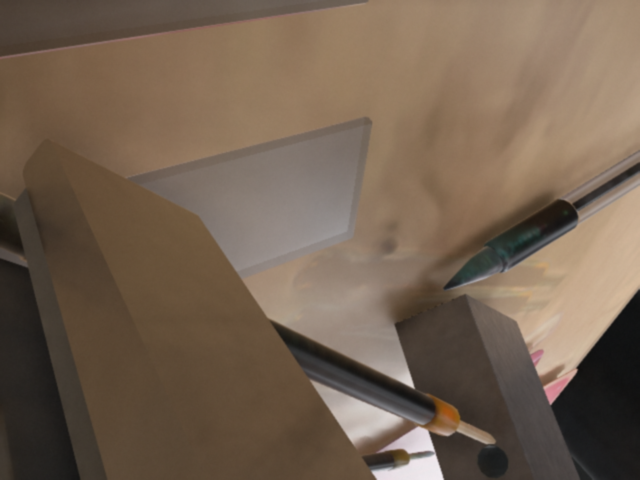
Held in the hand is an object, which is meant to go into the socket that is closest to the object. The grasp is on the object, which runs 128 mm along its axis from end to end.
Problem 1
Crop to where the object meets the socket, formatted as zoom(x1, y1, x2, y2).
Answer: zoom(450, 340, 590, 480)
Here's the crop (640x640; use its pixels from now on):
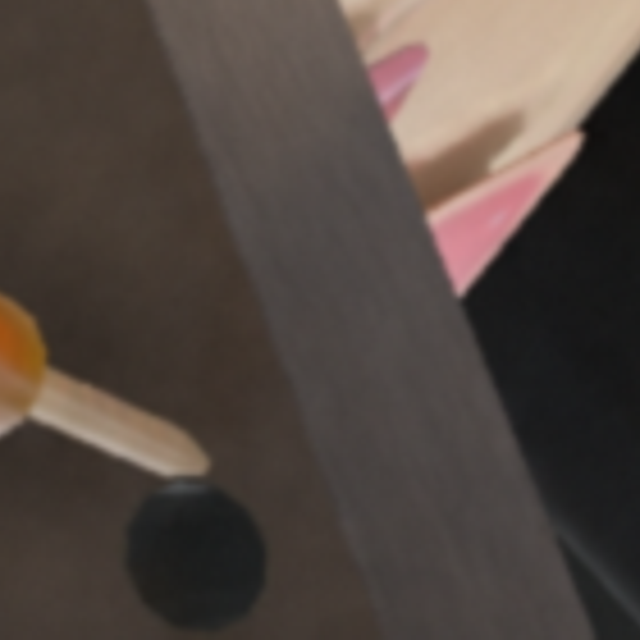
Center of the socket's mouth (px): (195, 556)
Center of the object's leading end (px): (199, 464)
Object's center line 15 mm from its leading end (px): (49, 396)
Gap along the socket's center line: 2 mm
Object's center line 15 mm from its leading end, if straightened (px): (100, 469)
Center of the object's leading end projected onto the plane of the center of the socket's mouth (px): (211, 463)
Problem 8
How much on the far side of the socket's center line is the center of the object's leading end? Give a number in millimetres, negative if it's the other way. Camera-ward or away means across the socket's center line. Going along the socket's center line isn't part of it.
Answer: -2
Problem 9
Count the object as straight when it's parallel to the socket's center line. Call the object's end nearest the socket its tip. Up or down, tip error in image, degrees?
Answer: Down 13°
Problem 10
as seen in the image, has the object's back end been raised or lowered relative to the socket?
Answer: it's been raised.
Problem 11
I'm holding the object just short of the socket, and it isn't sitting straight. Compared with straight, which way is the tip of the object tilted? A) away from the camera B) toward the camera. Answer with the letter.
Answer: B
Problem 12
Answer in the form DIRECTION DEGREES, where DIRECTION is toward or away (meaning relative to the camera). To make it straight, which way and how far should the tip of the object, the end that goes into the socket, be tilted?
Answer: away 7
